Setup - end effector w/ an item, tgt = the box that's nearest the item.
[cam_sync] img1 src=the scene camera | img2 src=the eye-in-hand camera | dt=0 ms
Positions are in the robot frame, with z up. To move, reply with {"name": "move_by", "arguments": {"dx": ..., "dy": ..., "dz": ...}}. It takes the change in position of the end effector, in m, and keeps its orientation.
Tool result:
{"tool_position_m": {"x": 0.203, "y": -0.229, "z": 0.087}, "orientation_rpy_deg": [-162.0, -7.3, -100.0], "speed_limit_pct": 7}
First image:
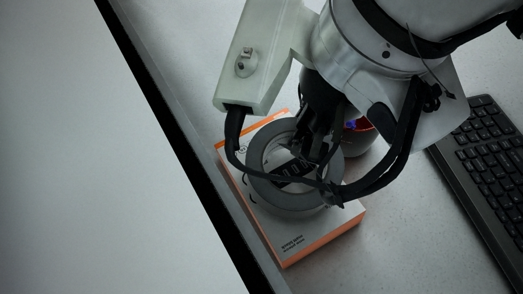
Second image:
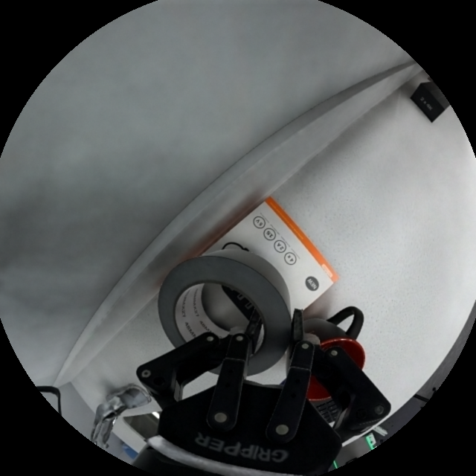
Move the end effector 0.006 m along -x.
{"name": "move_by", "arguments": {"dx": -0.006, "dy": 0.000, "dz": 0.000}}
